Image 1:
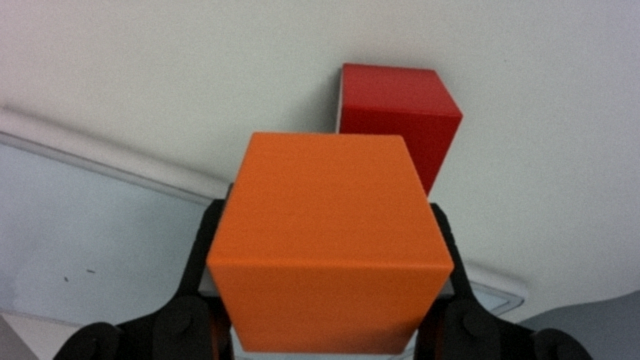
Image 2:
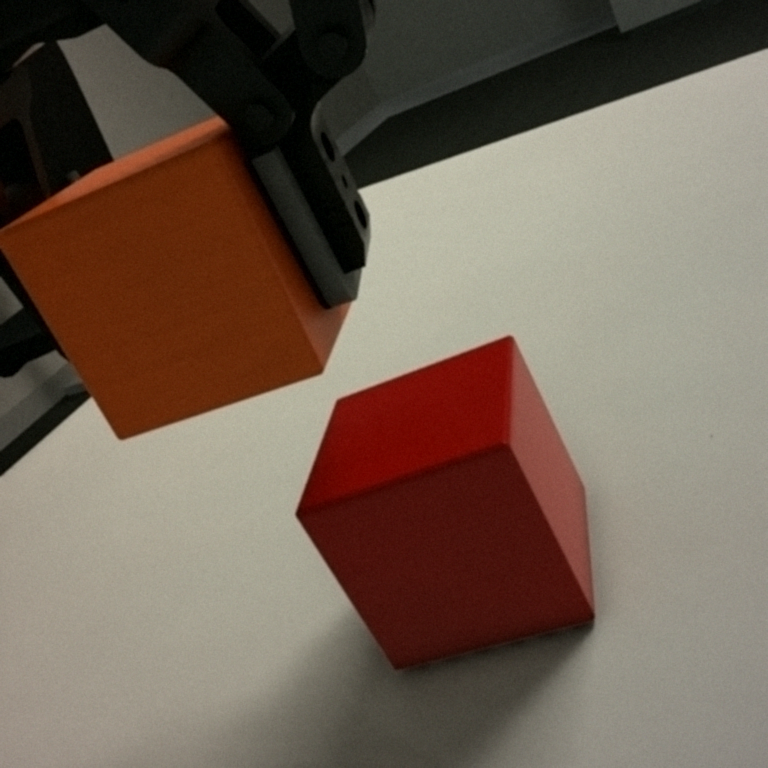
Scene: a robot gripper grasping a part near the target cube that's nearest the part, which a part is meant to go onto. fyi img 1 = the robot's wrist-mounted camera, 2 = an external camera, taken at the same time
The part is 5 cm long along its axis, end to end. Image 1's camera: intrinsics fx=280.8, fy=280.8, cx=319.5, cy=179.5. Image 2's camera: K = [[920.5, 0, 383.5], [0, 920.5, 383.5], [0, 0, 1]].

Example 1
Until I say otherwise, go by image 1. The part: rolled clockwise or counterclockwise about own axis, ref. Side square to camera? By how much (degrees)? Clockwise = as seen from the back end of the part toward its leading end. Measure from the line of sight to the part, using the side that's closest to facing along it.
Clockwise, 2 degrees

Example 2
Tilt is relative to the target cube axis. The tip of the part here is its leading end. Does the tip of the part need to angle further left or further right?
Further right

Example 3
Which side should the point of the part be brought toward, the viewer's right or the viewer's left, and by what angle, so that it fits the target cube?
The viewer's right, 4°

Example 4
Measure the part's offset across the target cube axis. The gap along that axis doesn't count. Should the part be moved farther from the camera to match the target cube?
Yes

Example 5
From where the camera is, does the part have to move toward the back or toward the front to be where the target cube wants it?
back

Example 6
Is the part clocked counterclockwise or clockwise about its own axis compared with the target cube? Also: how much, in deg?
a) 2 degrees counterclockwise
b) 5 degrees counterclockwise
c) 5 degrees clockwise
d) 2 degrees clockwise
a

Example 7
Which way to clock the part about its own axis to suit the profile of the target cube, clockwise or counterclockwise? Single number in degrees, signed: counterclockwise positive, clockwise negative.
-2

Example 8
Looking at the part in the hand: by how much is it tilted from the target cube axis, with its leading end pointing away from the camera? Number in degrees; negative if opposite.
+1

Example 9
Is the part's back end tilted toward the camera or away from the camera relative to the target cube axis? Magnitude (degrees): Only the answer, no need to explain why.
Toward, 1 degree
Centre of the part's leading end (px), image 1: x=324, y=187
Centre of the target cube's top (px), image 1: x=390, y=158
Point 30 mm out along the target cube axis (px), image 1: x=399, y=206
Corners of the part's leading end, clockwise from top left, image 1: x=252, y=130, x=402, y=134, x=378, y=230, x=266, y=227
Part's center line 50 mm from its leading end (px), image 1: x=326, y=319
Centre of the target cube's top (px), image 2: x=409, y=417
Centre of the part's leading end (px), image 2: x=248, y=359
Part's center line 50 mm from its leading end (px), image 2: x=143, y=158
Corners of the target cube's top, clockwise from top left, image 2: x=335, y=398, x=512, y=332, x=507, y=442, x=291, y=514
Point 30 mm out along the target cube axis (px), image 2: x=349, y=307
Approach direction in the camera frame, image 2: [0.44, 0.81, 0.39]
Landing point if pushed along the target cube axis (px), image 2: x=303, y=448
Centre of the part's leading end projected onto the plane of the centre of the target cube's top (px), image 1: x=328, y=148

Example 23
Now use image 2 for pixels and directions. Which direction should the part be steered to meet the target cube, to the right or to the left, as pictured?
It should be steered to the right.
